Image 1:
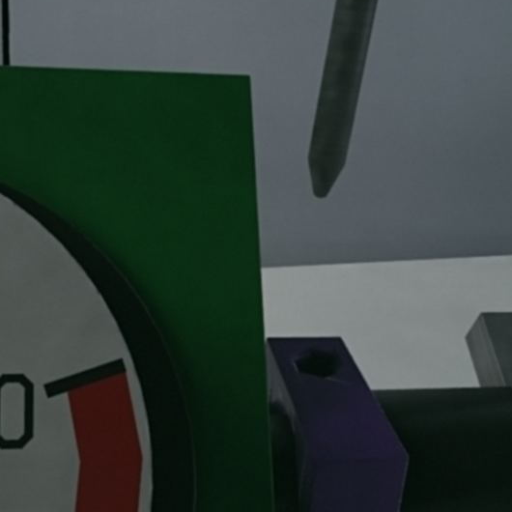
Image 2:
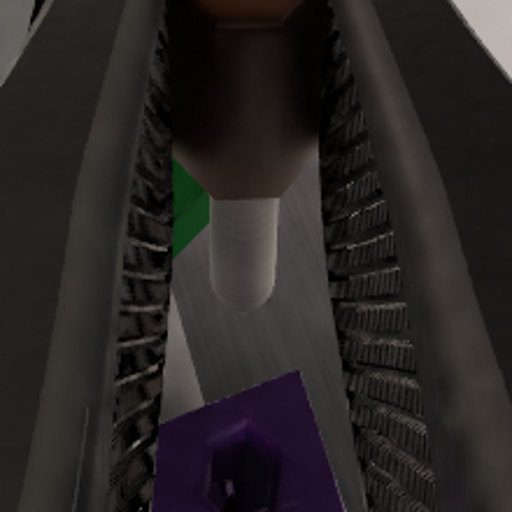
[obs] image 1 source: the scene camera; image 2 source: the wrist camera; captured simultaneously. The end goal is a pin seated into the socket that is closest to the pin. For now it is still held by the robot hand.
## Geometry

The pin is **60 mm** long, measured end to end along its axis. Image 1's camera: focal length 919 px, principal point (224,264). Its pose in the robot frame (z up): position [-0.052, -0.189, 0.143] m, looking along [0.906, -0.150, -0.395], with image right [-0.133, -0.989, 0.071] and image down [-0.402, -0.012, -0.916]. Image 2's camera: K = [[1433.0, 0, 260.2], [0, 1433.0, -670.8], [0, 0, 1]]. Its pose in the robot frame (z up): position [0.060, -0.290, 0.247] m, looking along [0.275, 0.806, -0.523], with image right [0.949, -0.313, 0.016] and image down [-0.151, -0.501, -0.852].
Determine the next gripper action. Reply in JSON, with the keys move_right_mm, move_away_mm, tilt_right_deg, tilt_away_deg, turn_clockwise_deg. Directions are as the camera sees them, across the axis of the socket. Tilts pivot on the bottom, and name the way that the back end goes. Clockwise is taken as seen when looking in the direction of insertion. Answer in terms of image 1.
{"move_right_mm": 2.8, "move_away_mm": -0.3, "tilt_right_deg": -4, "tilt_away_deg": 0, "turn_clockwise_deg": 0}
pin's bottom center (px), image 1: (319,196)
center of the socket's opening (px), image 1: (316,362)
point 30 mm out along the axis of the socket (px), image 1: (338,196)
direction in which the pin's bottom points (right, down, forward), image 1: [-0.13, 0.90, 0.41]
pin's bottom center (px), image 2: (242,302)
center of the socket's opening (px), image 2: (237,473)
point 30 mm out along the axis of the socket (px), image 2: (239,333)
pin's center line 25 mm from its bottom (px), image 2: (244,178)
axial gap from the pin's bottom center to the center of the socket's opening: 29.5 mm
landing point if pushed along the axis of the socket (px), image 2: (239,440)
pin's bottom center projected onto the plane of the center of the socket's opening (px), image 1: (300,359)
